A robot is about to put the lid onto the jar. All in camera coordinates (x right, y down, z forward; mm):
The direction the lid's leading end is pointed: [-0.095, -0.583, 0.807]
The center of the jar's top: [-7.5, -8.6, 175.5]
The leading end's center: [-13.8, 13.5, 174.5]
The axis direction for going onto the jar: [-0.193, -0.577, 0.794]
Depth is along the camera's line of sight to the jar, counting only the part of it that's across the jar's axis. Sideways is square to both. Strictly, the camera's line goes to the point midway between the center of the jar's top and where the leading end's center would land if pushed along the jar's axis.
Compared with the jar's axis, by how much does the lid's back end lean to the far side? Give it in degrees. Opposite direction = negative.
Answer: -1
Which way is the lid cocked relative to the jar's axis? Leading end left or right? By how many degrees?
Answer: right, 6°
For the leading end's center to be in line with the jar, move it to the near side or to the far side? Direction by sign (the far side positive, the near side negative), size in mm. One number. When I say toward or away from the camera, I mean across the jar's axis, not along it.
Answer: -15.7
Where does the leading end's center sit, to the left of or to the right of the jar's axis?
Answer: left
